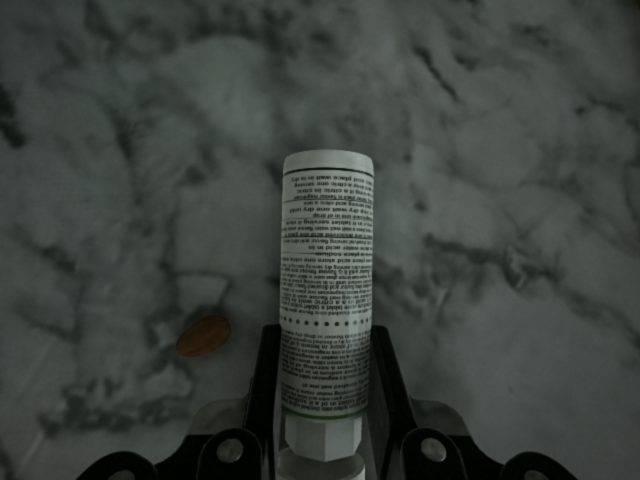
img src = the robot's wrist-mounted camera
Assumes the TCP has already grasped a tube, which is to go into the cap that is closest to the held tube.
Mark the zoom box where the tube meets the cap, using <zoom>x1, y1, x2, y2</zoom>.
<zoom>140, 130, 490, 480</zoom>
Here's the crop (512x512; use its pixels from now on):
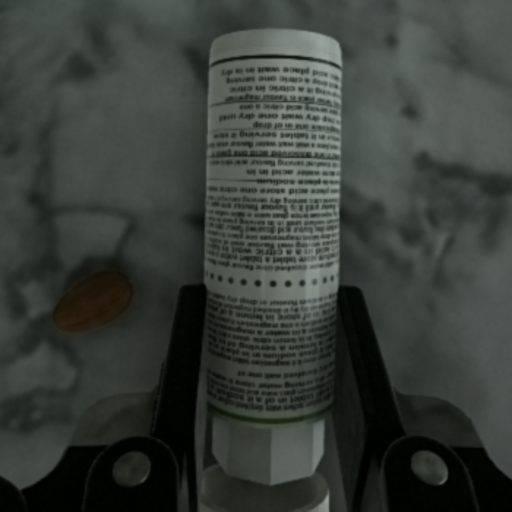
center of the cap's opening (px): [260, 484]
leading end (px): [267, 453]
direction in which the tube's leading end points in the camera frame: [-0.02, 1.00, -0.03]

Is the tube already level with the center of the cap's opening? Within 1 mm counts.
no
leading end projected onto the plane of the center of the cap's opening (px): [267, 483]
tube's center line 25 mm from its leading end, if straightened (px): [269, 331]
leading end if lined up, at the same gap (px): [260, 453]

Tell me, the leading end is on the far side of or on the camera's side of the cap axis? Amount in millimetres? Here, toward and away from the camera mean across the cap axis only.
0.3 mm to the far side

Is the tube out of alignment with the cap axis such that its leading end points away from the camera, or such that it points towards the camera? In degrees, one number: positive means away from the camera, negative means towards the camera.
7
